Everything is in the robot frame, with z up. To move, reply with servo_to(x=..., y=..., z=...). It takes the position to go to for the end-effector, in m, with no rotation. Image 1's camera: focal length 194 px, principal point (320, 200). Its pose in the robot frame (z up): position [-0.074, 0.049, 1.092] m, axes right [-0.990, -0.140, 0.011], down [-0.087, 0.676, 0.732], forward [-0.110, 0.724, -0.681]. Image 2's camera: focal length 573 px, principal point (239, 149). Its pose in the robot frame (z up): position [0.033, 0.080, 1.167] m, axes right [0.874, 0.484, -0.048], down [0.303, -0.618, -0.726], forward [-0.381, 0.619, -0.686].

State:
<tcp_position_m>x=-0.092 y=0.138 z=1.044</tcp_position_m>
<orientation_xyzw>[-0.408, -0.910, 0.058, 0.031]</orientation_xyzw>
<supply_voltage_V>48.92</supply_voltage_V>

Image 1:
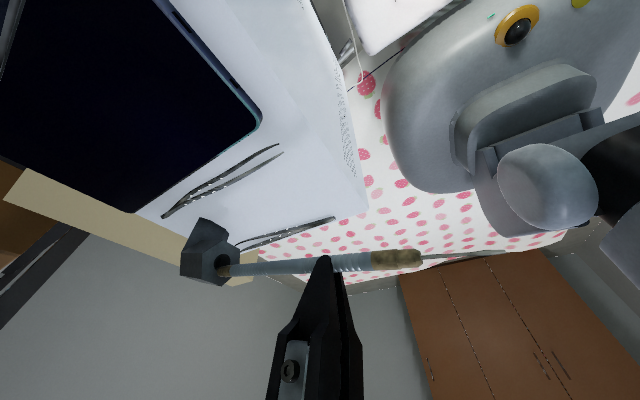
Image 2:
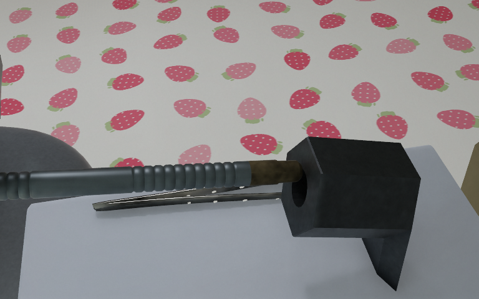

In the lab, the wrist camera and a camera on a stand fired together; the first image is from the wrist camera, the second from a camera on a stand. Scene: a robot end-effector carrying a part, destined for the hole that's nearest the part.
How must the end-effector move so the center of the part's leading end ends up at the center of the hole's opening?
servo_to(x=-0.091, y=0.137, z=1.038)
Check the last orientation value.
[-0.408, -0.910, 0.058, 0.031]
